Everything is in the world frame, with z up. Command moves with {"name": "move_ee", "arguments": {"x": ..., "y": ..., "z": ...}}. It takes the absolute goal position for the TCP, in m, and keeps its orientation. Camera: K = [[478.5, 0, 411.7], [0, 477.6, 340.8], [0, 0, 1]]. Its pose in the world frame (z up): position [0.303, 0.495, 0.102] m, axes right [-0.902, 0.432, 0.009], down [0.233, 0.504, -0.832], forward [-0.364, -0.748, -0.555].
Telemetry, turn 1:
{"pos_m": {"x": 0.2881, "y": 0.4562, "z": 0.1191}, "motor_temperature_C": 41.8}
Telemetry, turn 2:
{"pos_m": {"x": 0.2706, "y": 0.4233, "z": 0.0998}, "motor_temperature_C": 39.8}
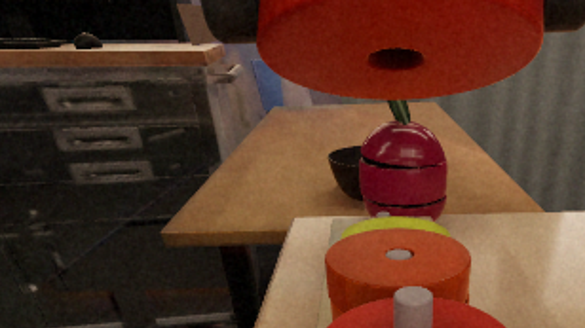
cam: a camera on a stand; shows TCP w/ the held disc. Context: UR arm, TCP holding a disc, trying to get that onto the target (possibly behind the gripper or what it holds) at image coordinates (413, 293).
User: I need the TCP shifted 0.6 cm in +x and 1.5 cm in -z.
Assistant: {"name": "move_ee", "arguments": {"x": 0.2766, "y": 0.4233, "z": 0.0848}}
